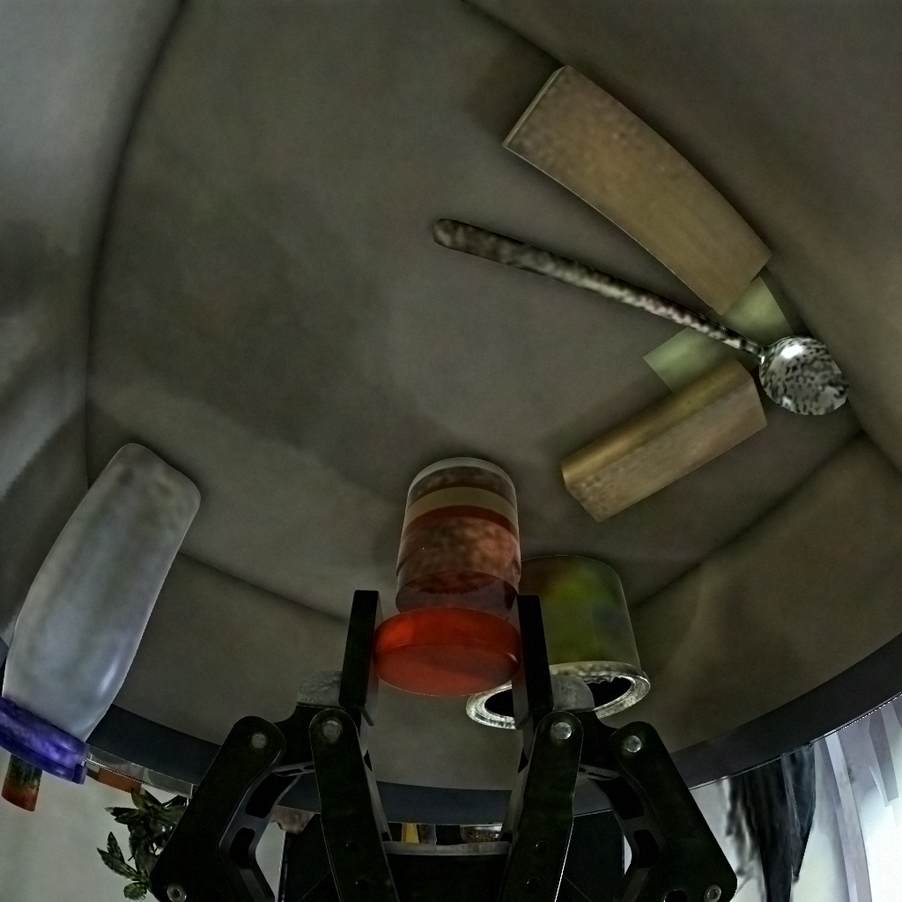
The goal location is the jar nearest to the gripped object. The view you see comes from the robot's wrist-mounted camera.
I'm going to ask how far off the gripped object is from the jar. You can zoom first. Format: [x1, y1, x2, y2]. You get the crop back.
[340, 480, 570, 710]
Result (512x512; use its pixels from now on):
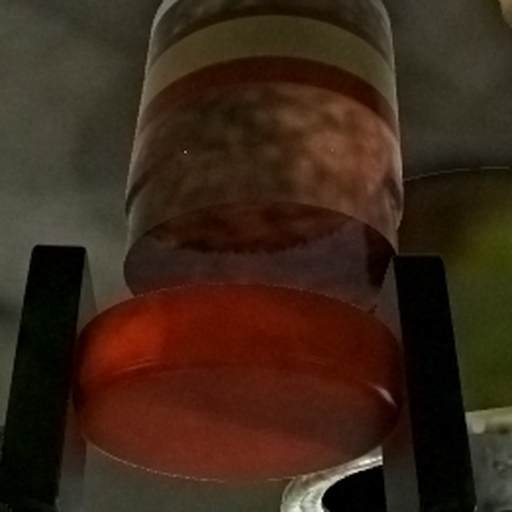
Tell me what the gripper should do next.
Shift the gripped object 3.1 mm right and 2.7 mm away from the camera. Then guide it straight on.
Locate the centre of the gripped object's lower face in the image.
(236, 361)
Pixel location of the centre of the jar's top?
(260, 277)
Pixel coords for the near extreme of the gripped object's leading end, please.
(235, 279)
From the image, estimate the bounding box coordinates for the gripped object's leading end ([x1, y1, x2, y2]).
[75, 280, 399, 422]
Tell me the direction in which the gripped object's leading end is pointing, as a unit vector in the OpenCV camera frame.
[0.01, -0.63, 0.77]
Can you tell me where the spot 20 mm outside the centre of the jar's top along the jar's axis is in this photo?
(260, 404)
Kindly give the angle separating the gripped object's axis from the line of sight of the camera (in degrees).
64 degrees
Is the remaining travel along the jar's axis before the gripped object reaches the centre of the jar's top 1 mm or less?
No
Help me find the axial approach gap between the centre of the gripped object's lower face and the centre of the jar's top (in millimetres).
14.8 mm
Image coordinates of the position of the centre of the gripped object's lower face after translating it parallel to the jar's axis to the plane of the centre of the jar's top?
(238, 268)
